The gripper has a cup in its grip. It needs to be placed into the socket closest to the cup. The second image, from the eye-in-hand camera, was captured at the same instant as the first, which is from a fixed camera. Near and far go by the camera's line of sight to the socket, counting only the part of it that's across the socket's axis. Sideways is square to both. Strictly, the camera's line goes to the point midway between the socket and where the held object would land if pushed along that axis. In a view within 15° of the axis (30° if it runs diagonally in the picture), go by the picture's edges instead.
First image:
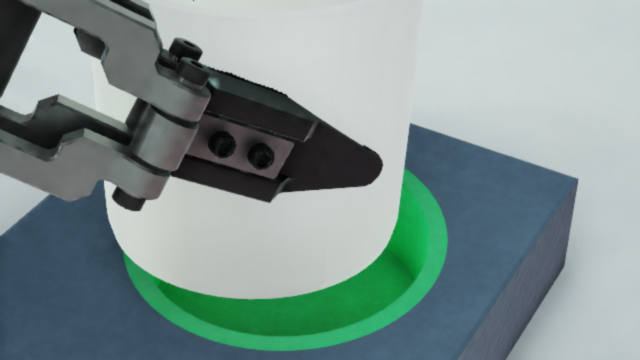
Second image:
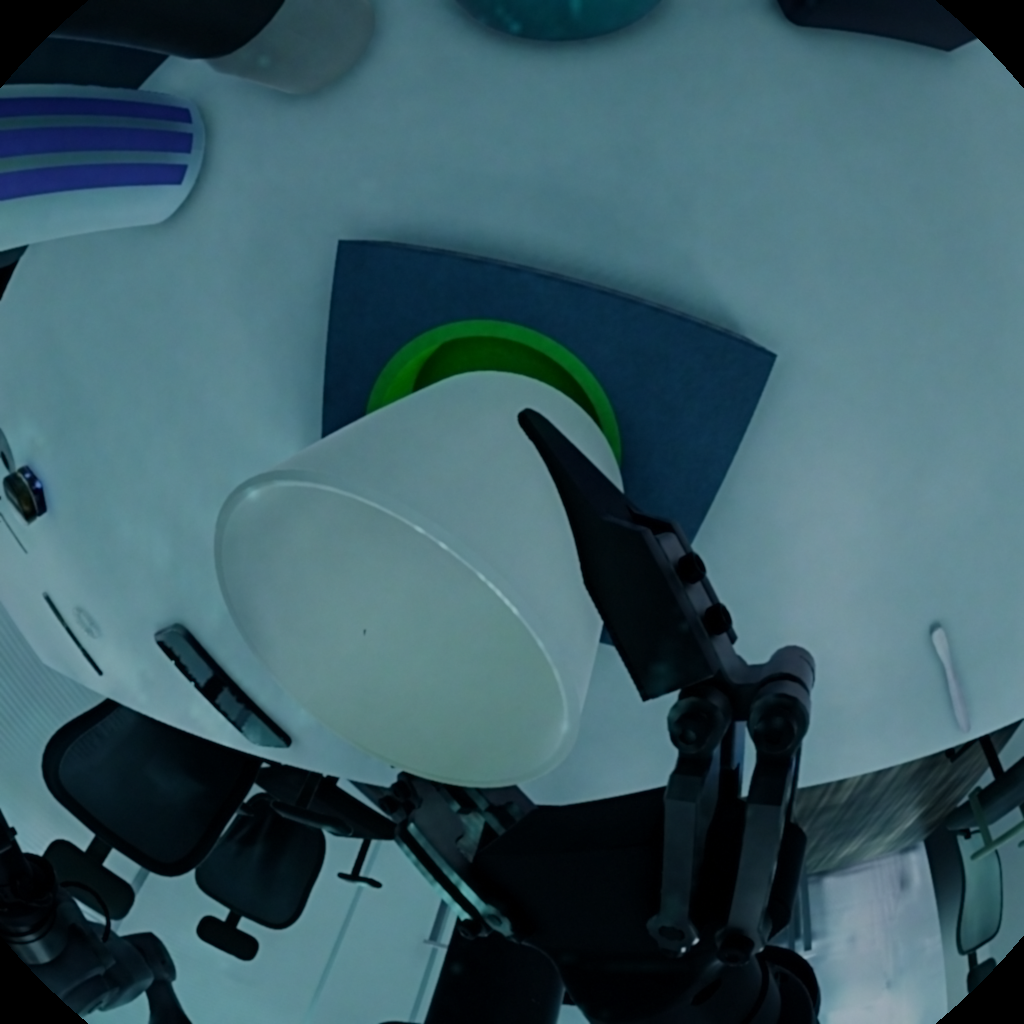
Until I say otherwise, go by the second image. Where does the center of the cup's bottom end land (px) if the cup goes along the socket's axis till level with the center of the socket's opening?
(510, 473)
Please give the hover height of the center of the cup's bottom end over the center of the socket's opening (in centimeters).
1.15 cm
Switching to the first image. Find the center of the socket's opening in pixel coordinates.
(285, 232)
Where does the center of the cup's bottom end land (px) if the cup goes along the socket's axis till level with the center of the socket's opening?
(255, 247)
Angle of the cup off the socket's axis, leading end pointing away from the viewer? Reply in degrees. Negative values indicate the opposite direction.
-6
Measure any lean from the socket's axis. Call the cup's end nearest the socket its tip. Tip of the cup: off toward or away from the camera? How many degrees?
Toward, 6°
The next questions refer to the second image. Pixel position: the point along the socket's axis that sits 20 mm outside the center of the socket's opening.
(467, 481)
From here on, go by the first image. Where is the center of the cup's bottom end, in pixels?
(253, 215)
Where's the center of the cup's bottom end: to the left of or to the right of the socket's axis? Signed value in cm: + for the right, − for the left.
-0.84
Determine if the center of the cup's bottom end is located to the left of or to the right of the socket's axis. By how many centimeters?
left, 0.84 cm
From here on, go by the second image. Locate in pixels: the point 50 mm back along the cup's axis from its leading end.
(427, 586)
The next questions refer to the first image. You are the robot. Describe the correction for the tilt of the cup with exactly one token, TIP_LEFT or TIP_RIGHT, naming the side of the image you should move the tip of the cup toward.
TIP_RIGHT
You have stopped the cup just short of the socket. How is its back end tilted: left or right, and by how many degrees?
Right, 3°
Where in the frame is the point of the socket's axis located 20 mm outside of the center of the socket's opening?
(283, 175)
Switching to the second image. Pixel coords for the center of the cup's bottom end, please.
(502, 488)
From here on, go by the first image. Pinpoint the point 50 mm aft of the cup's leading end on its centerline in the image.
(255, 45)
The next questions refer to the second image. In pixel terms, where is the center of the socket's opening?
(484, 455)
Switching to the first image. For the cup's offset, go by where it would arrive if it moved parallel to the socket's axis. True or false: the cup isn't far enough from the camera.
True
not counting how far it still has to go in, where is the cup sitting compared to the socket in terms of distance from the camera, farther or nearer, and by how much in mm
nearer, 6.1 mm
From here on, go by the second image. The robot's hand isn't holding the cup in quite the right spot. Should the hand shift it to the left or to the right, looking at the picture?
It should shift it to the left.
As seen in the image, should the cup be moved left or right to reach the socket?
Left
